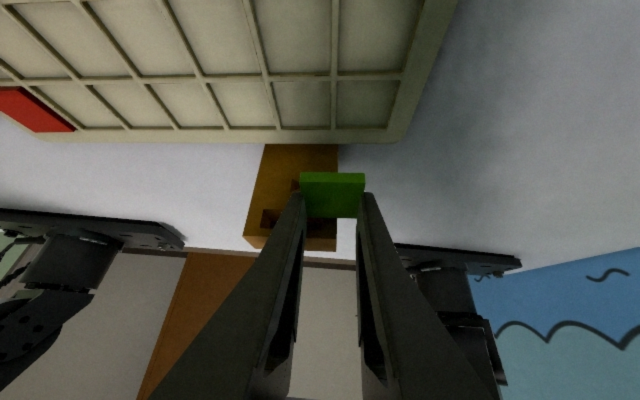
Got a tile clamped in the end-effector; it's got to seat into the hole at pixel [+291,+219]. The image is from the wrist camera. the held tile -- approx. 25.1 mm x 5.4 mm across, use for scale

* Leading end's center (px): (331, 213)
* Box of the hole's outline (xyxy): [259, 209, 322, 230]
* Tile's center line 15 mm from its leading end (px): (332, 193)
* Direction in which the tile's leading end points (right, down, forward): [0.03, 0.60, 0.80]
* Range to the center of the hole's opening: 10.7 cm
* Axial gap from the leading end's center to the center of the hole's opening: 4 mm
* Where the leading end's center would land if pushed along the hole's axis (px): (331, 217)
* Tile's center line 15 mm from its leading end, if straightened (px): (331, 197)
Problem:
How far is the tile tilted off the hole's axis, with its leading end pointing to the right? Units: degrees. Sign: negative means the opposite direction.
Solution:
-3
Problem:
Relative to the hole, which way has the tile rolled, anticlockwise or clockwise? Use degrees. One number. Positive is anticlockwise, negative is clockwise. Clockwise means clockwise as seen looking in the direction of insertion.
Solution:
1
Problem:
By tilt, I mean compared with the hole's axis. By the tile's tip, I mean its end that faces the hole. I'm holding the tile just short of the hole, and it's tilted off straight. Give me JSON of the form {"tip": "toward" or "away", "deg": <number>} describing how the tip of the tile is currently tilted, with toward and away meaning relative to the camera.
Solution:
{"tip": "toward", "deg": 7}
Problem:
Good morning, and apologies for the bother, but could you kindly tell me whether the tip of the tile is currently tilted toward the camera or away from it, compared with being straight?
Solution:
Toward
